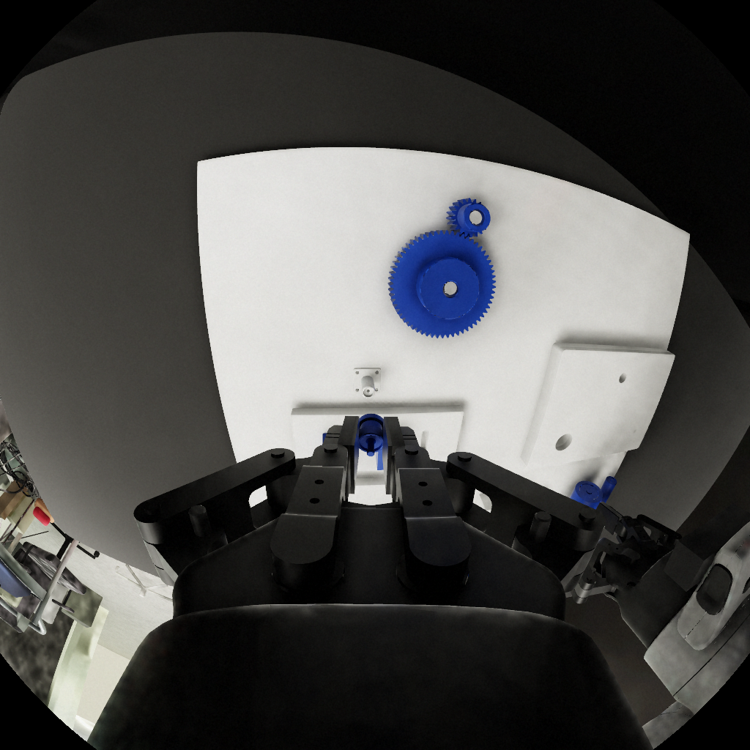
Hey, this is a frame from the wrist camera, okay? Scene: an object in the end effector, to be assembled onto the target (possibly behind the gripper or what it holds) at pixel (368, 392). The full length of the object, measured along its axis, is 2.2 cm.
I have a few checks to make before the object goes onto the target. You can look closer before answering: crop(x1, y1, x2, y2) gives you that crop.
crop(320, 360, 420, 460)
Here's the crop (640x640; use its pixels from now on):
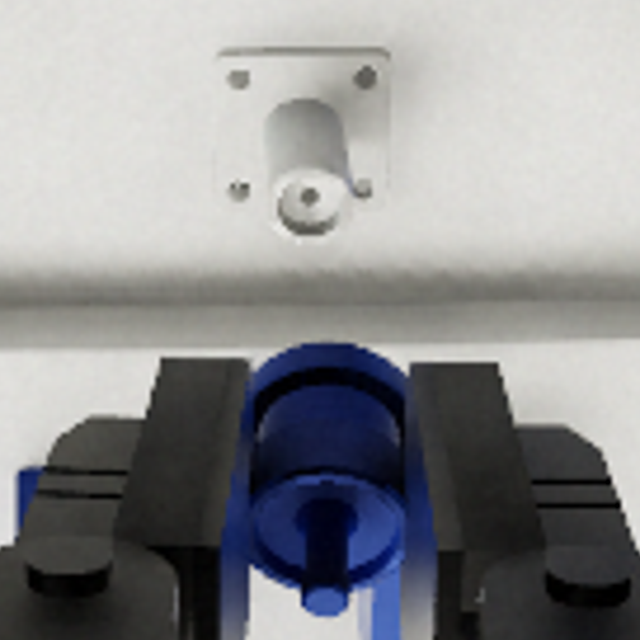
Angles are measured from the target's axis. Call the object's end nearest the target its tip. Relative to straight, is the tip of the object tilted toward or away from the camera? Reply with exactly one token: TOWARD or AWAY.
TOWARD
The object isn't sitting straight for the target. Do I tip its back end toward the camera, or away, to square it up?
Toward
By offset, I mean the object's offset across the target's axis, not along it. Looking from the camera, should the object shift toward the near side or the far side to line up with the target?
Near side
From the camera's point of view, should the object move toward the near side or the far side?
Toward the near side.
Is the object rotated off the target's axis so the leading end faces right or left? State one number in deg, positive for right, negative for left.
5.0
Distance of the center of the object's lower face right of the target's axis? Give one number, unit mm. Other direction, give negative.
-1
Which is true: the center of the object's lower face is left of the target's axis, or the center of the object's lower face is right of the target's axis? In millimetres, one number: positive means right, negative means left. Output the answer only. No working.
-1
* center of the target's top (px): (311, 207)
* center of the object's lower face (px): (328, 408)
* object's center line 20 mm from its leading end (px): (325, 580)
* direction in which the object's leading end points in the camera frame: [0.00, -0.51, 0.86]
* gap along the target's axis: 29 mm
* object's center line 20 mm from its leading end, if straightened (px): (347, 562)
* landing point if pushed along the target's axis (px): (307, 231)
